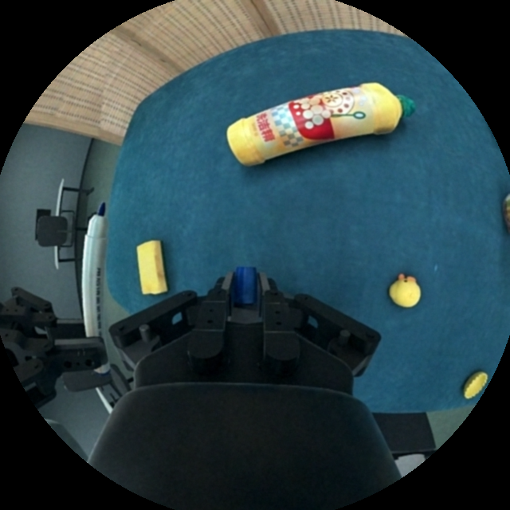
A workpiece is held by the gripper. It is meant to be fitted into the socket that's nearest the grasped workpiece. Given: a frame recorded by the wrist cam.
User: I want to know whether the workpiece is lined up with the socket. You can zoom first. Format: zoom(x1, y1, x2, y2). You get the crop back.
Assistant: zoom(190, 260, 290, 360)
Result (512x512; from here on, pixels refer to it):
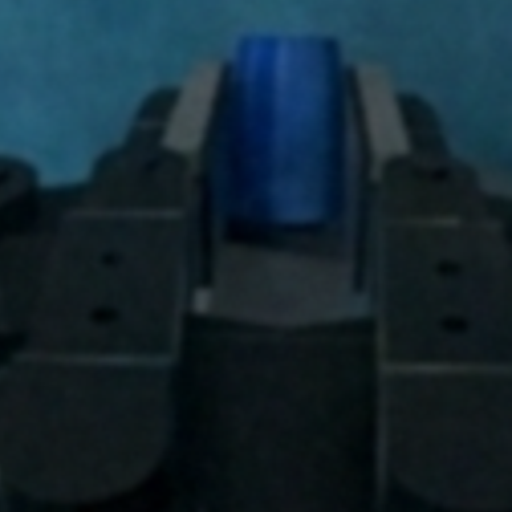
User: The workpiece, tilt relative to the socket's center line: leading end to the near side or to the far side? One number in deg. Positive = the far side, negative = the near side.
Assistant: -13.9
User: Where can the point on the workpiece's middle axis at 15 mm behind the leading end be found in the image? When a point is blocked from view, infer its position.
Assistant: [286, 122]
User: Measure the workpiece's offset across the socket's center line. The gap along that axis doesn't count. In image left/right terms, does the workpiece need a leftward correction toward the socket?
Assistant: Yes
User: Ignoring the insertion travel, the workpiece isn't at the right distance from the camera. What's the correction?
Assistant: Move it farther from the camera.
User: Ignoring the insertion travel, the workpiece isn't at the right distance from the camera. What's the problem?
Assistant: It's too close to the camera.
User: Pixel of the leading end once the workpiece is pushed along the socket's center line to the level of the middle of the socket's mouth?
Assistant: [279, 234]
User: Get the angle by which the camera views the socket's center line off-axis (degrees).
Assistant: 66.3
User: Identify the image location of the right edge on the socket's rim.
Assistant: [333, 217]
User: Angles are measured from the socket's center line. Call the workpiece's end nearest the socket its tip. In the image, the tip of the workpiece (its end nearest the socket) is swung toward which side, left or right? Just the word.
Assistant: right
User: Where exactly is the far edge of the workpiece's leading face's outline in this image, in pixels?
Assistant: [290, 203]
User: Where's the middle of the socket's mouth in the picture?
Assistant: [279, 204]
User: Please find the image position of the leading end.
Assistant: [285, 213]
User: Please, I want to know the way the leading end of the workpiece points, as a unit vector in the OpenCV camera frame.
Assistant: [-0.02, 1.00, -0.08]
